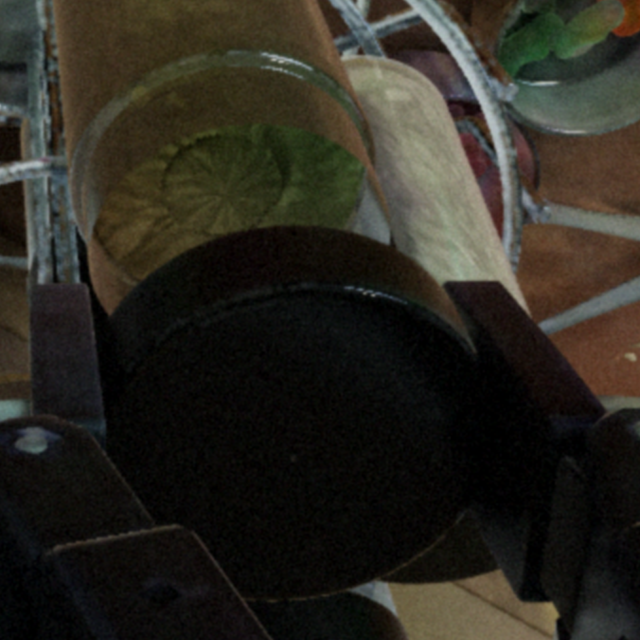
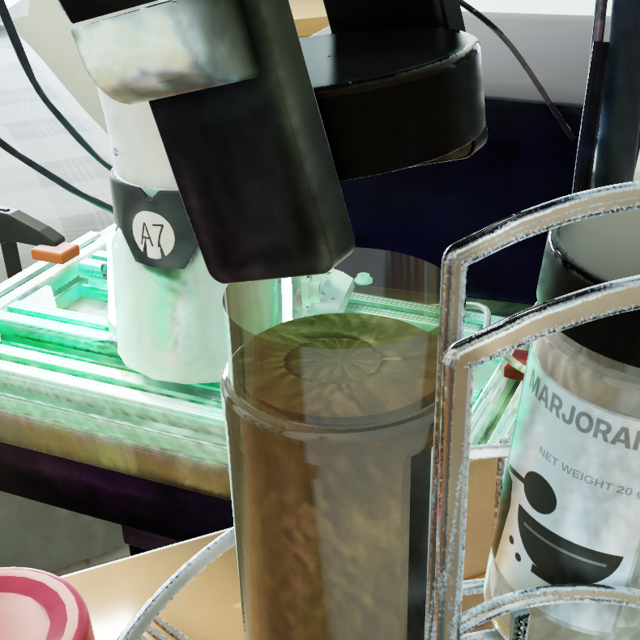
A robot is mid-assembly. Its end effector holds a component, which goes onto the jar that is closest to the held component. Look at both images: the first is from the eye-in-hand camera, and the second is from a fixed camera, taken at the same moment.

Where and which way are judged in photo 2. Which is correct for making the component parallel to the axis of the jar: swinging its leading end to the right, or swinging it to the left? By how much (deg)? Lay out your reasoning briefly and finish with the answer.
Leading end at x=339, y=139
10 mm back along its center line: x=331, y=73
If it were straight, that would be at x=338, y=73
The difference has a component of 7.3 px to the left
At about 6.64 px/mm, that's 7.3 / 6.64 = 1.1 mm
Its tail end leans asin(1.1 / 10) = 6° that way, so its leading end points to the right
=> 6° left

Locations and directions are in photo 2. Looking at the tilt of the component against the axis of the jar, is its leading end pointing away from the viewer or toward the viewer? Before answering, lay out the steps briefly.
If it were straight, the component would be seen about 74° from end-on
It's seen about 76° from end-on
Its tail end leans 76 - 74 = 2° away from the viewer, so its leading end points toward the viewer
=> toward

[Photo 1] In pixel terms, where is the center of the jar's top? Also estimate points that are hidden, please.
x=225, y=195

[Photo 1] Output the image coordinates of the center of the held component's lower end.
x=274, y=389

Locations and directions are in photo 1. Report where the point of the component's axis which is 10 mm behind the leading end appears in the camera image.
x=289, y=443

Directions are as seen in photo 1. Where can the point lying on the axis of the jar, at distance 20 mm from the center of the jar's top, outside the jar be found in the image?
x=248, y=284

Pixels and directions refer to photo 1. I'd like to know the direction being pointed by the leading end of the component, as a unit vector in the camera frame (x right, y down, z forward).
[0.00, -0.53, 0.85]

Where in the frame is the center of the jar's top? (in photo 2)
x=342, y=359

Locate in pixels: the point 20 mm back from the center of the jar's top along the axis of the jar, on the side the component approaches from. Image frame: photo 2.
x=340, y=253

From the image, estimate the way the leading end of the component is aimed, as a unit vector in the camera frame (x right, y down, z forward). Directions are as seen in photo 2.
[0.13, 0.87, 0.48]

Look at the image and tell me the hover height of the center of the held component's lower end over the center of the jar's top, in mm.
39.1

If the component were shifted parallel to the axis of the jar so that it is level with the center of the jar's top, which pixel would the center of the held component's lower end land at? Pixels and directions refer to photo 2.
x=344, y=359

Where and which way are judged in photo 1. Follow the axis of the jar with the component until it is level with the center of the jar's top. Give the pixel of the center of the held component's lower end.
x=225, y=197
